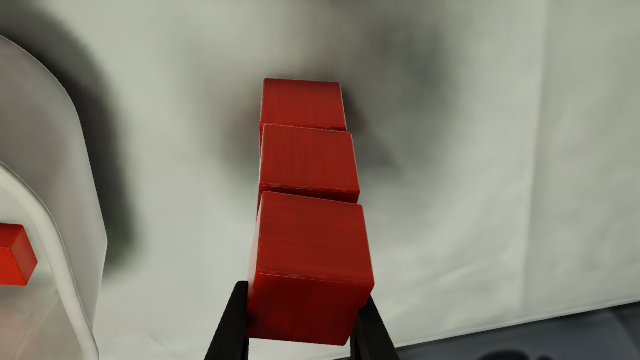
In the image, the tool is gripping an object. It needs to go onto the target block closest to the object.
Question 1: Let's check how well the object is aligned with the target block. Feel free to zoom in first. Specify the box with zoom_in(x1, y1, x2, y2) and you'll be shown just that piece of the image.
zoom_in(200, 160, 400, 360)
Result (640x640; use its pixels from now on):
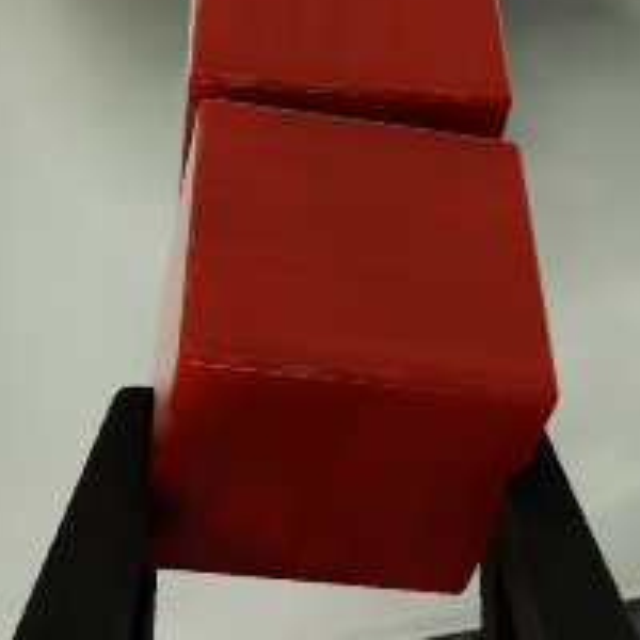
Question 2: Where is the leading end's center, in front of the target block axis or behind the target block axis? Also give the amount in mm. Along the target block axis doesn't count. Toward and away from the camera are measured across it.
Behind, 2 mm
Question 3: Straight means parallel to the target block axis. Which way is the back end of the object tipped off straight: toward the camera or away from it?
The back end is tipped toward the camera.
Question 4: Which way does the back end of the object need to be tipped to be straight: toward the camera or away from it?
The back end needs to be tipped away from the camera.
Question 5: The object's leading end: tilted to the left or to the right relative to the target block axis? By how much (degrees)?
Right, 1 deg
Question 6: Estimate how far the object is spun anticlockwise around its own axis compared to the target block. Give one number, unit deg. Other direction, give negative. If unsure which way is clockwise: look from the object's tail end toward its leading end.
-4
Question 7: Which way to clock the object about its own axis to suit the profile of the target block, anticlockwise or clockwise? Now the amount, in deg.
Anticlockwise, 4 deg
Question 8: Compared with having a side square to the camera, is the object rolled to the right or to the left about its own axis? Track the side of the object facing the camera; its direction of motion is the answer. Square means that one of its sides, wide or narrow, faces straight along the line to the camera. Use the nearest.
Right
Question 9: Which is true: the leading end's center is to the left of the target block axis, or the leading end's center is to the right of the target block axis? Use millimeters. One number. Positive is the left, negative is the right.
0
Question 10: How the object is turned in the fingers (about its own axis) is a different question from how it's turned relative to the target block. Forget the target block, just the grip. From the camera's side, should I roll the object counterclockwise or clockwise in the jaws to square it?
counterclockwise
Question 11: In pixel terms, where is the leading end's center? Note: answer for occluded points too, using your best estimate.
(332, 227)
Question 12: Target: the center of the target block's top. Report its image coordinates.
(334, 198)
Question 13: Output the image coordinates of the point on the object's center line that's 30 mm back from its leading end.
(335, 480)
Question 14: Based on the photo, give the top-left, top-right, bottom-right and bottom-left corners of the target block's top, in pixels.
(188, 74), (518, 100), (456, 302), (169, 285)
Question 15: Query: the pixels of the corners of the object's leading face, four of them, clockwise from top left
(200, 91), (524, 137), (443, 342), (157, 308)
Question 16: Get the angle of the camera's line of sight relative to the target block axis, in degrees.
48 deg
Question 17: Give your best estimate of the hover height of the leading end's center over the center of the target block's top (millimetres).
3 mm
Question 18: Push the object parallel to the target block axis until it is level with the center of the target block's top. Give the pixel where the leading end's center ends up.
(331, 208)
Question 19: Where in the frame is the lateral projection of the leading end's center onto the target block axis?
(334, 217)
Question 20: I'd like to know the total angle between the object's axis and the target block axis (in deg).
3 deg
